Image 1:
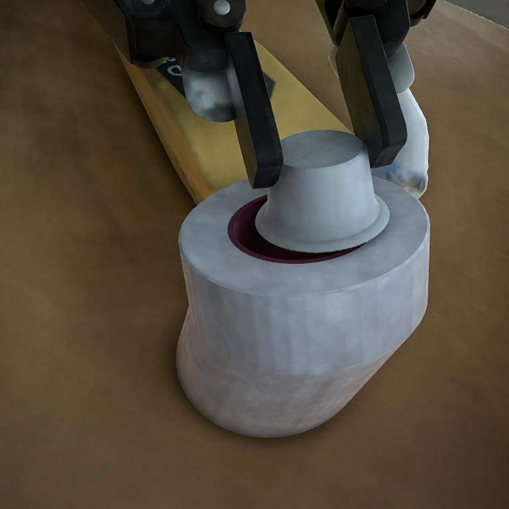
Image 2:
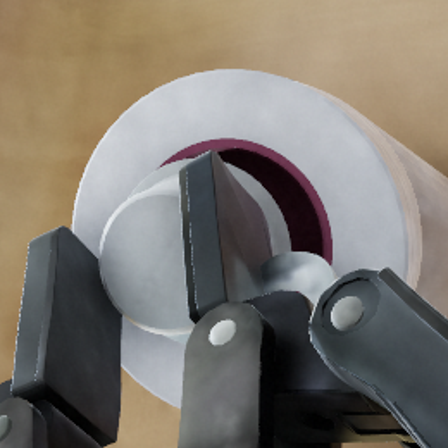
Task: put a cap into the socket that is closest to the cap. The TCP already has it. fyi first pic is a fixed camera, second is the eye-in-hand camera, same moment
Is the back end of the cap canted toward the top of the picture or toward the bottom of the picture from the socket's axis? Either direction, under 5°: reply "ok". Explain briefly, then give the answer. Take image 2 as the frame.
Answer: Leading end at (200, 251)
20 mm back along its center line: (167, 260)
If it were straight, that would be at (166, 261)
The difference has a component of 0.4 px toward the top of the picture
At about 5.36 px/mm, that's 0.4 / 5.36 = 0.1 mm
Its back end leans asin(0.1 / 20) = 0° that way
Final answer: ok
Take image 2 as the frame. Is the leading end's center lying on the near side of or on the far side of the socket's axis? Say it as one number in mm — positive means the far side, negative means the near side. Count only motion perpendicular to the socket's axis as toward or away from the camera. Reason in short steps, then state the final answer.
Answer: Image 2: leading end at (200, 251), socket at (227, 243)
Image 1: leading end at (321, 217), socket at (302, 222)
Let g be the gap along the axis, d the offset away from image 2's camera, and s the offset downward in image 2
s ≈ 0.0 mm
In image 2 it looks 5.8 mm out along the axis: 0.31 g + 0.95 d = 5.8
In image 1 it looks 1.0 mm out along the axis: 0.87 g + 0.05 d + 0.5 s = 1.0
Solving: g = 0.8 mm, d = 5.8 mm
Final answer: 5.8
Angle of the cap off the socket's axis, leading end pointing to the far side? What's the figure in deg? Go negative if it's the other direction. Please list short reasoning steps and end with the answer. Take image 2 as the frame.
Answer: If it were straight, the cap would be seen about 20° from end-on
It's seen about 19° from end-on
Its back end leans 20 - 19 = 1° to the near side, so its leading end points to the far side
Final answer: 1
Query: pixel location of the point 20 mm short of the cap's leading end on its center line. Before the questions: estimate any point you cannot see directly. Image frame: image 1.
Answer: (317, 155)
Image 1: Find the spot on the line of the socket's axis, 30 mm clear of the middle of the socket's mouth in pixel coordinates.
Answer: (295, 127)
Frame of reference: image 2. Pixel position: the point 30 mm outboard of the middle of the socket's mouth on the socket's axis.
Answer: (176, 258)
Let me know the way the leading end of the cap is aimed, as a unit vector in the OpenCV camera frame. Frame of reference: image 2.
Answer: [0.38, 0.08, 0.92]
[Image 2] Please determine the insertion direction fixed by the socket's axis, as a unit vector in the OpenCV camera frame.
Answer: [0.39, 0.07, 0.92]
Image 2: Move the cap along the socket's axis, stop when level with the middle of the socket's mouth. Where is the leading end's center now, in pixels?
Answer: (201, 251)
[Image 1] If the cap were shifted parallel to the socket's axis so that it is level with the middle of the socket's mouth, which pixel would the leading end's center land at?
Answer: (321, 220)
